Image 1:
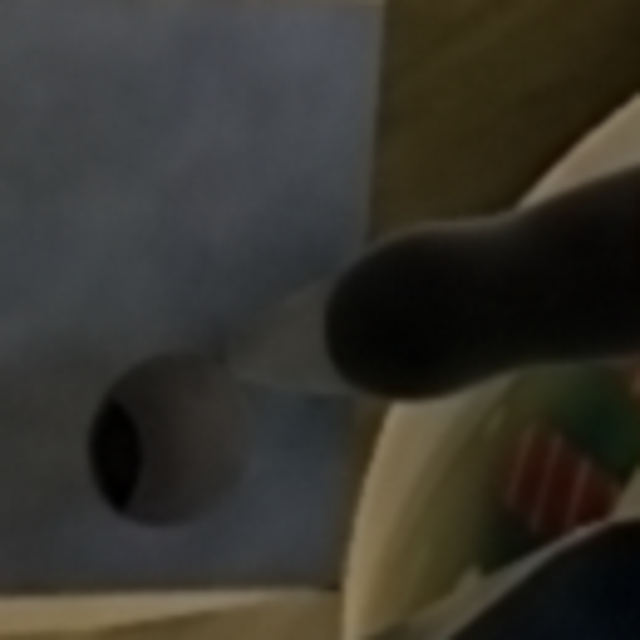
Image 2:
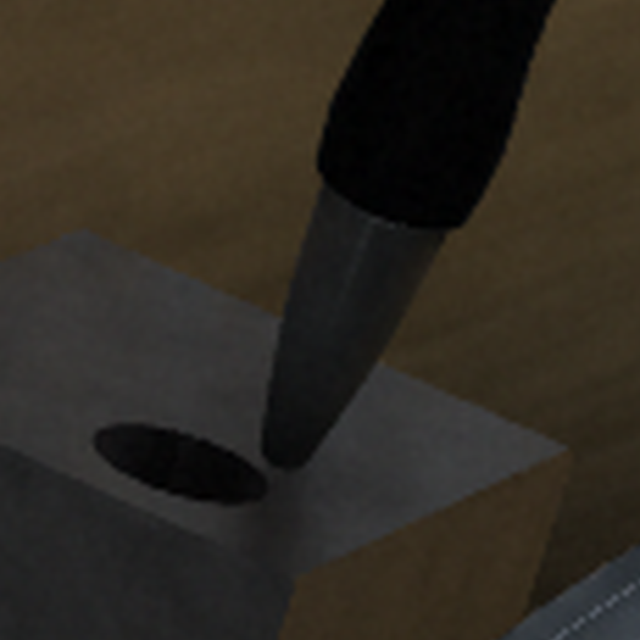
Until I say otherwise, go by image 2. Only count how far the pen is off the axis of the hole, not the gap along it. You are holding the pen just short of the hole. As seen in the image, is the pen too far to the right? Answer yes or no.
Yes
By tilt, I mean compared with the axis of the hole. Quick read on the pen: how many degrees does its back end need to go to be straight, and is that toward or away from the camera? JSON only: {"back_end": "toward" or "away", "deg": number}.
{"back_end": "away", "deg": 2}
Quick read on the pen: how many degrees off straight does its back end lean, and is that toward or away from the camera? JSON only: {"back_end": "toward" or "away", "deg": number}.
{"back_end": "toward", "deg": 2}
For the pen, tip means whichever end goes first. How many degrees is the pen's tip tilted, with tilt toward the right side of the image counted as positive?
-5°
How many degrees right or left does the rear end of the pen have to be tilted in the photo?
5° left.
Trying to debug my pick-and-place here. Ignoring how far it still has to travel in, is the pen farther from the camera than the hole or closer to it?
Farther
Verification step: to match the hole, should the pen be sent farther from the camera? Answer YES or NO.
NO
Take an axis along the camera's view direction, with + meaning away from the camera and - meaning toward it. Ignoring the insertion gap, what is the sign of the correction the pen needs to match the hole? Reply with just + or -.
-
